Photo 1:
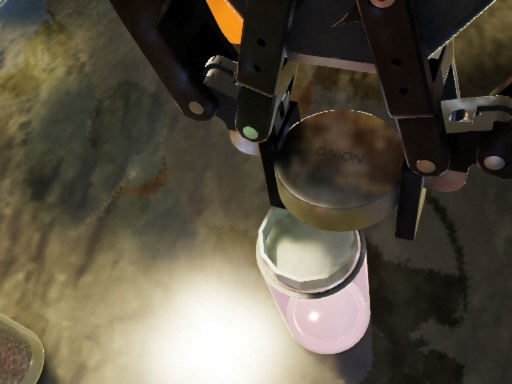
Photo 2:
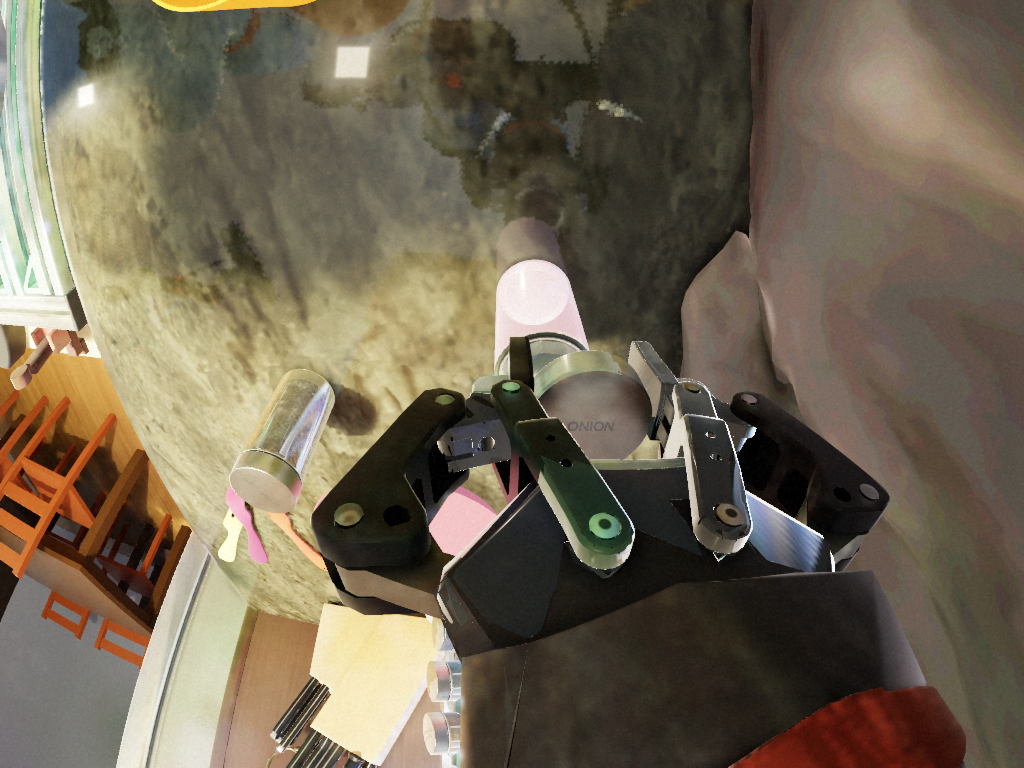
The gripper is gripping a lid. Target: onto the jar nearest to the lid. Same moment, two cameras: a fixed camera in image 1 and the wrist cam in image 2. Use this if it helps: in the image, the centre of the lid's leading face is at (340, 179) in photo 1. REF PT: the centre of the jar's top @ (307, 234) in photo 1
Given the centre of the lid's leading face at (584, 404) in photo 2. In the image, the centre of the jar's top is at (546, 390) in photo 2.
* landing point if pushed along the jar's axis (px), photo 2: (575, 365)

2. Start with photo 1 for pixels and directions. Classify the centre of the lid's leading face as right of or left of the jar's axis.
right

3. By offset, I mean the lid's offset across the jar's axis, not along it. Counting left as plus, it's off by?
-15.3 mm

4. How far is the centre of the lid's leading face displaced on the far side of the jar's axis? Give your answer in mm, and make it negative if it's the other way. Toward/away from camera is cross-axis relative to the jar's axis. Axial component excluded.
6.9

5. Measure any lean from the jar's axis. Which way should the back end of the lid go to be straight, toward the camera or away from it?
Toward the camera, by 6°.

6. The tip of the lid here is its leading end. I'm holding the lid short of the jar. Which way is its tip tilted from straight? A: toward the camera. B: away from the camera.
A
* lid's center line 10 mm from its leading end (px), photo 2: (589, 420)
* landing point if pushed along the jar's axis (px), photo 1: (344, 211)

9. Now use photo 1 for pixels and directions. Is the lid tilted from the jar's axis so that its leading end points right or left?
left

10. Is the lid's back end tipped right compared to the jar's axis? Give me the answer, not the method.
yes
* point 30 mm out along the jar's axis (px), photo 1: (296, 194)
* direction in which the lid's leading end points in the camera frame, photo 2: [-0.03, -0.53, 0.85]
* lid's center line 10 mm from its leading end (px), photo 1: (339, 160)
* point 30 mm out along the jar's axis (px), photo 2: (552, 443)

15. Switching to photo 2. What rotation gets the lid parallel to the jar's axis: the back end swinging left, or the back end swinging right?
left

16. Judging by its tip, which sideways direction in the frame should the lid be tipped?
Right
